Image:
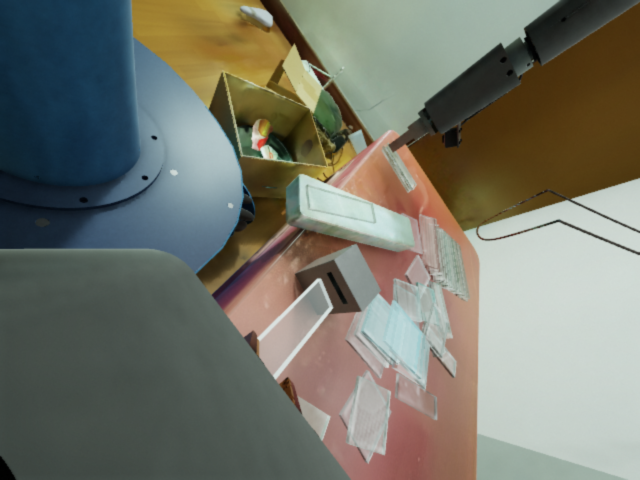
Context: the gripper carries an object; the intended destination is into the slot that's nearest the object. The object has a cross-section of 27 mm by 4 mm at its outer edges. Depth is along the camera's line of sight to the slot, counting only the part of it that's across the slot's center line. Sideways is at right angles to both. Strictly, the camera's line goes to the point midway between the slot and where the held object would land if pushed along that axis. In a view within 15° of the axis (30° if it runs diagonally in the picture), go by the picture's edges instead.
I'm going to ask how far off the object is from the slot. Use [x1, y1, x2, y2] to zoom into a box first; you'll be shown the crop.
[200, 260, 350, 410]
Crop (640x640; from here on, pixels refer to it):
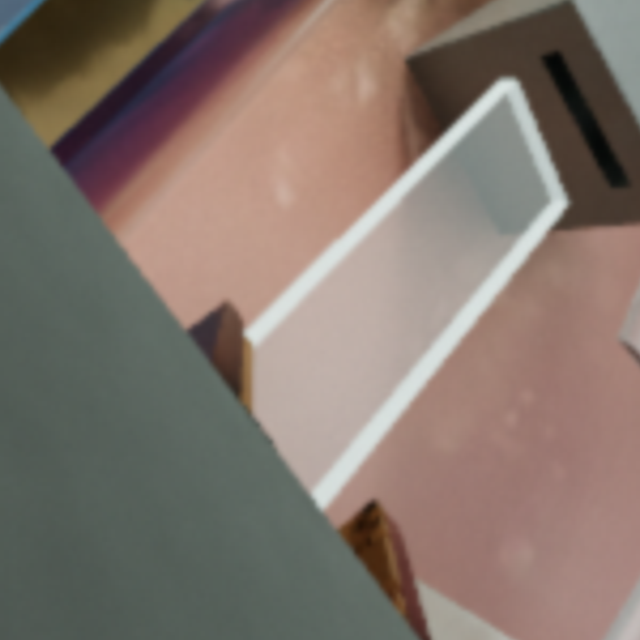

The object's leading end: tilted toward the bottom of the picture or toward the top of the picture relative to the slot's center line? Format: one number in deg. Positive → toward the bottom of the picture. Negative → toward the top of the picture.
-6

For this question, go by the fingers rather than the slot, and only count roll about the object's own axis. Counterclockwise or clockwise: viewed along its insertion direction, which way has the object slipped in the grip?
It has slipped clockwise in the grip.

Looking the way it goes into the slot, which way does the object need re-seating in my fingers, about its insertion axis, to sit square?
Counterclockwise

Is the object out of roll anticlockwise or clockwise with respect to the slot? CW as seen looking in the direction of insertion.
Clockwise

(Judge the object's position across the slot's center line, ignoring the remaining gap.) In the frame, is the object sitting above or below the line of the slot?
Above
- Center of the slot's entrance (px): (585, 120)
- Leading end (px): (535, 142)
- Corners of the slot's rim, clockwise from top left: (539, 56), (558, 50), (631, 185), (611, 188)
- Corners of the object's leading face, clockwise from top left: (500, 79), (517, 80), (568, 204), (552, 200)
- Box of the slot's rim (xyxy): [539, 50, 631, 188]
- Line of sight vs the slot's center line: 51 degrees
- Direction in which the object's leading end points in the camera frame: [0.58, -0.46, 0.68]
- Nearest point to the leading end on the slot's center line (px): (546, 155)
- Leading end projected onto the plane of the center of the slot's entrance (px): (574, 109)
